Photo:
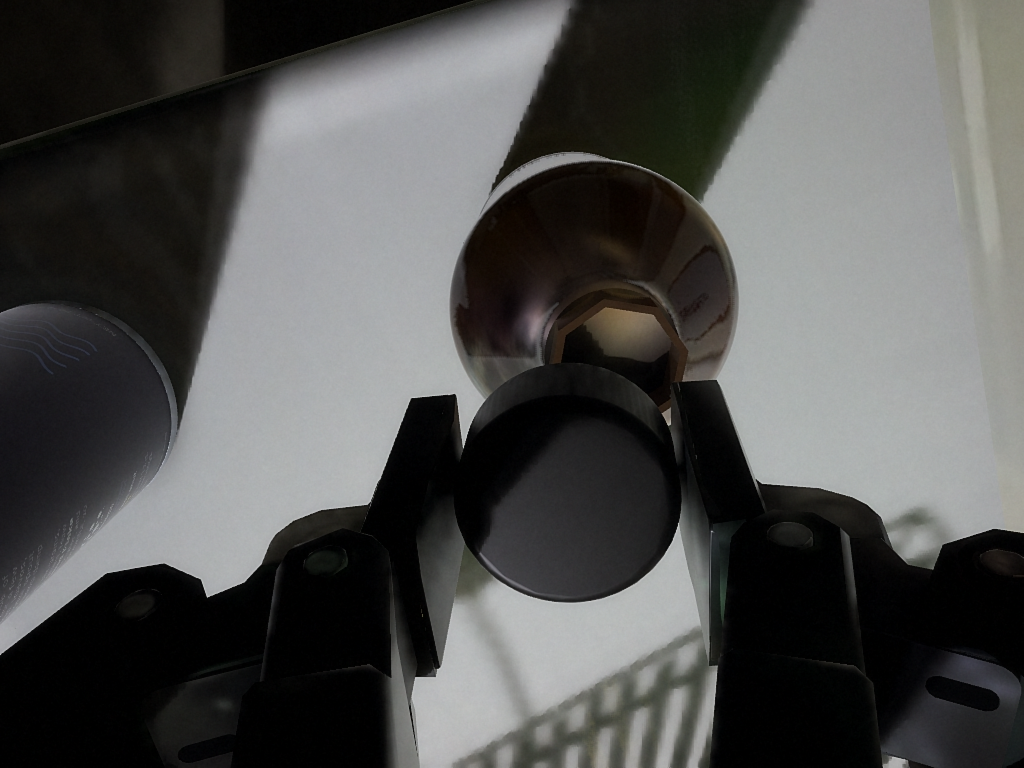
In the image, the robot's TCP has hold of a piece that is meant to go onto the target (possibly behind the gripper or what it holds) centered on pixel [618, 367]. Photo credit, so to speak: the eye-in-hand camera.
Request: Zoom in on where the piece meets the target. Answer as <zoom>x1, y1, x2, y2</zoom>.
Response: <zoom>380, 230, 770, 620</zoom>
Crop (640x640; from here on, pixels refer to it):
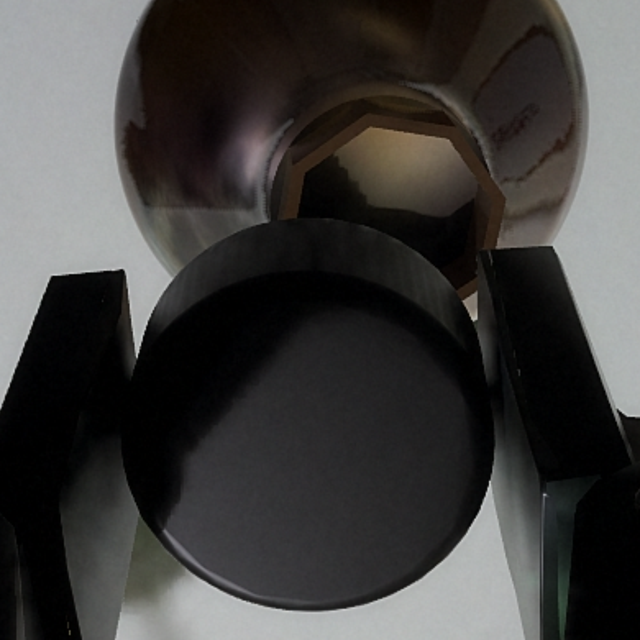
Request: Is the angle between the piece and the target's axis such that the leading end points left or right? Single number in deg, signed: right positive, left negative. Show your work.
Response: Leading end at (309, 380)
10 mm back along its center line: (307, 427)
If it were straight, that would be at (315, 421)
The difference has a component of 9.1 px left
At about 11.94 px/mm, that's 9.1 / 11.94 = 0.8 mm
Its rear end leans asin(0.8 / 10) = 5° that way, so its leading end points right
Answer: 5
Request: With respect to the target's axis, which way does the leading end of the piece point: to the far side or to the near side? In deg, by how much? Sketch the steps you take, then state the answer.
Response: If it were straight, the piece would be seen about 20° from end-on
It's seen about 23° from end-on
Its rear end leans 23 - 20 = 3° to the far side, so its leading end points to the near side
Answer: Near side, 3°
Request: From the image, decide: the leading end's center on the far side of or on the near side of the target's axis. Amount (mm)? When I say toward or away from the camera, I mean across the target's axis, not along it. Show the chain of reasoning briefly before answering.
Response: Leading end at (309, 380), target at (391, 225)
Gap along the axis ≈ 32.9 mm
Pushed straight on, it lands at (295, 278)
Its miss has a component of 26.4 px to the far side
Scale that way ≈ 8.71 px/mm
Offset = 26.4 / 8.71 = 3.0 mm
Answer: Far side, 3.0 mm
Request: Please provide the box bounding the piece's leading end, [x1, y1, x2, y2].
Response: [139, 217, 483, 533]
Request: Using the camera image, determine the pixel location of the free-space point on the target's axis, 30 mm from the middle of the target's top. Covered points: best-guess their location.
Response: (425, 306)
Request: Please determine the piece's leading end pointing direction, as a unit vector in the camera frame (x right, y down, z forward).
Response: [0.08, -0.31, 0.95]
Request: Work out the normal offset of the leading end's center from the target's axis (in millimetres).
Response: 12.2 mm
